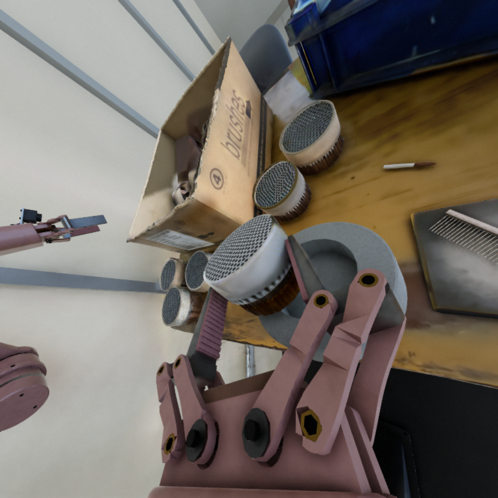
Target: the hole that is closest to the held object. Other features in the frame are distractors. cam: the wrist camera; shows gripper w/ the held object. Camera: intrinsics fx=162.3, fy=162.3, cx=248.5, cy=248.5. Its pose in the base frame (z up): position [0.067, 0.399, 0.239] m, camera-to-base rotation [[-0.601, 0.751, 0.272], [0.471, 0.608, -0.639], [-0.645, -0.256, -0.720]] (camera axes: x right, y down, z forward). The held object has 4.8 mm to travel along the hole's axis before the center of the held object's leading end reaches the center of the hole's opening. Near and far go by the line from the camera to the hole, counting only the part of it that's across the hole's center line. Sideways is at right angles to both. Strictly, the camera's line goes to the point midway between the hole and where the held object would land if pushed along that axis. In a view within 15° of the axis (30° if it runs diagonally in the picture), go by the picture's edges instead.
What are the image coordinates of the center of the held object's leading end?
[272, 282]

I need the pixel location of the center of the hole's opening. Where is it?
[306, 273]

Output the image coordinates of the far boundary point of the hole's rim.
[283, 256]

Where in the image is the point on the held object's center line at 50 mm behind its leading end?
[241, 250]

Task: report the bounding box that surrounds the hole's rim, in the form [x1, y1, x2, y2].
[270, 238, 357, 318]

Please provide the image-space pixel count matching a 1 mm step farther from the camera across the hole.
0.9

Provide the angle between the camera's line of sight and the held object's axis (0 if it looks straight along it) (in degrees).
52°

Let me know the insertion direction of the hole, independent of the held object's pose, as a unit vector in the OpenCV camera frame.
[0.66, 0.58, 0.48]

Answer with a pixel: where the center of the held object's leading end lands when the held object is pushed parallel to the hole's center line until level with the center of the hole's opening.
[275, 284]

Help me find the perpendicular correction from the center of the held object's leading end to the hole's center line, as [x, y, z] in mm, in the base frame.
[-31.6, 16.3, 0.5]

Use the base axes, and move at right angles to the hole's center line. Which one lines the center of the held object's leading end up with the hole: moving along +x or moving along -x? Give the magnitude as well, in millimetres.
-x, 31.6 mm

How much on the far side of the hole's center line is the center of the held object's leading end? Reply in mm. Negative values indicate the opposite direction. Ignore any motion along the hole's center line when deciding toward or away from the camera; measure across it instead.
21.2

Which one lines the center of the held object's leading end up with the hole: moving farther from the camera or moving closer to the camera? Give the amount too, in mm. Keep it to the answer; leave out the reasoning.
Closer, 21.2 mm

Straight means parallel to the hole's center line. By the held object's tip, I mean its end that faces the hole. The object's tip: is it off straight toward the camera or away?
Toward, by 5°.

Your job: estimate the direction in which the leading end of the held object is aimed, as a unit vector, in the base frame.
[0.23, 0.44, -0.87]

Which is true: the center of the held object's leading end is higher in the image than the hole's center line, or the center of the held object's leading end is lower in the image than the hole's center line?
Lower

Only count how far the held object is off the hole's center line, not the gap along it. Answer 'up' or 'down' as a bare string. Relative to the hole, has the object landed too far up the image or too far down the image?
down

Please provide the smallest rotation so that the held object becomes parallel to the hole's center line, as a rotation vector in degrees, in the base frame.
[-6, 4, 0]

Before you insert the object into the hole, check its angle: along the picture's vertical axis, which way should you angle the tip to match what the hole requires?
Up
